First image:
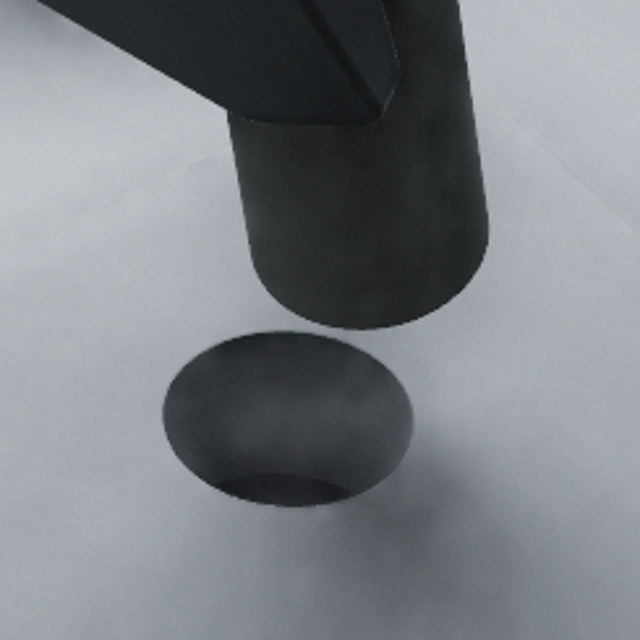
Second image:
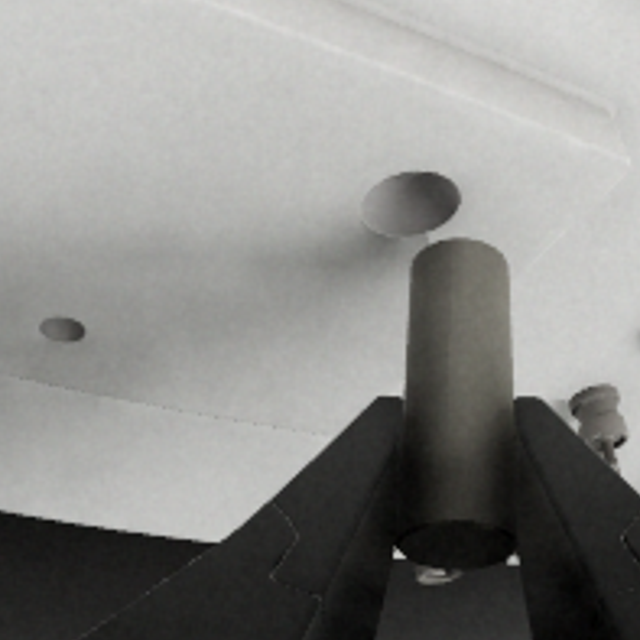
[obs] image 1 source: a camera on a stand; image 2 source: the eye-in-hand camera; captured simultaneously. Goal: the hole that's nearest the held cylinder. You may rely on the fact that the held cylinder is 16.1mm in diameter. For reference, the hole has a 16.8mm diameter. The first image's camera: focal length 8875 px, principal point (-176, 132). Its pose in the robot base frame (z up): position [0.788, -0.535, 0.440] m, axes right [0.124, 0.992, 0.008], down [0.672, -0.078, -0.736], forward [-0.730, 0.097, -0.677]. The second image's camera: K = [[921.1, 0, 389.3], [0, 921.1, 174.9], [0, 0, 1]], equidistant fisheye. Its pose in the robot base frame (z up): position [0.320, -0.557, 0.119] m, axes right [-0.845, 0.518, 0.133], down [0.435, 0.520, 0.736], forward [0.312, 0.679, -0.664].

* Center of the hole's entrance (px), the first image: (288, 417)
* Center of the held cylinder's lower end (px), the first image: (370, 240)
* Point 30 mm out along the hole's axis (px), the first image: (308, 90)
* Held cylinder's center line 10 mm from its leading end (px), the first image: (355, 146)
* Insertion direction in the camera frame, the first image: [-0.01, 0.74, 0.68]
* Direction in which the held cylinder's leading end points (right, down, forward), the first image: [0.14, 0.63, 0.76]
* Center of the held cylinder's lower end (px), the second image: (459, 269)
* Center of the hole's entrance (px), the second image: (410, 205)
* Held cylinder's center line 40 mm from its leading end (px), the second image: (457, 488)
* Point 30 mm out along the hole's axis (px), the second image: (440, 358)
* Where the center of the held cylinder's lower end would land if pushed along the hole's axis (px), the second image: (447, 212)
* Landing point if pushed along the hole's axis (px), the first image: (361, 370)

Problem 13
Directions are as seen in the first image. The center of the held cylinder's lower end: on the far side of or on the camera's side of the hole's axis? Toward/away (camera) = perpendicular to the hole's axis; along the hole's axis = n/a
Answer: Far side

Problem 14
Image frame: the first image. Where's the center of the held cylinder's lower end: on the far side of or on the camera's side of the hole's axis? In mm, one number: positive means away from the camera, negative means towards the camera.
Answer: 5.0

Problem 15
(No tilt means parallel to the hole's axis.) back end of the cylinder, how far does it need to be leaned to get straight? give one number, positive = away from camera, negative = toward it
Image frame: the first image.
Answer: +9°

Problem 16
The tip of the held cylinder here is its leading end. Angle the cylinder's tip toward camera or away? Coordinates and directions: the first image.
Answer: toward

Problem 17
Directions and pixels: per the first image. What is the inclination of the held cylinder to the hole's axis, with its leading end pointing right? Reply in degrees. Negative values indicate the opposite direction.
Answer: 8
